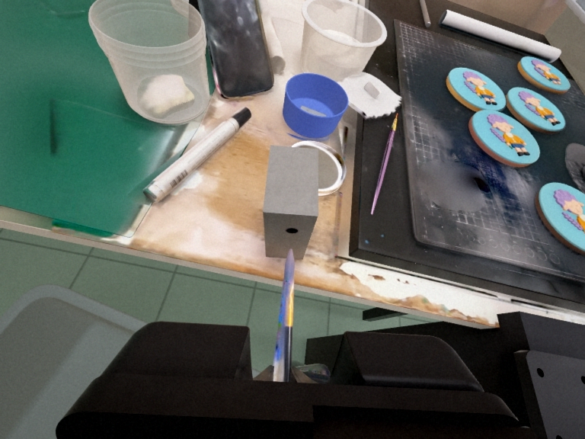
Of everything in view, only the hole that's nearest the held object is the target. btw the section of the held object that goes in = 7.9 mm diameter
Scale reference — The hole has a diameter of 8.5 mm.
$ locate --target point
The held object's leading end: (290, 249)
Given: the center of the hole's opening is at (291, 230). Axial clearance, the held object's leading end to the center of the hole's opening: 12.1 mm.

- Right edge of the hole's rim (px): (298, 231)
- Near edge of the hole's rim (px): (292, 228)
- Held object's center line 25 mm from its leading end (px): (288, 285)
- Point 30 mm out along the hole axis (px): (289, 272)
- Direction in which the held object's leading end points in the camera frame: [0.06, -0.88, 0.46]
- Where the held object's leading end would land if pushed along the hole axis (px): (291, 233)

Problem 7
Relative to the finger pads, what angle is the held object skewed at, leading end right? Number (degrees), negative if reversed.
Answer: 0.9
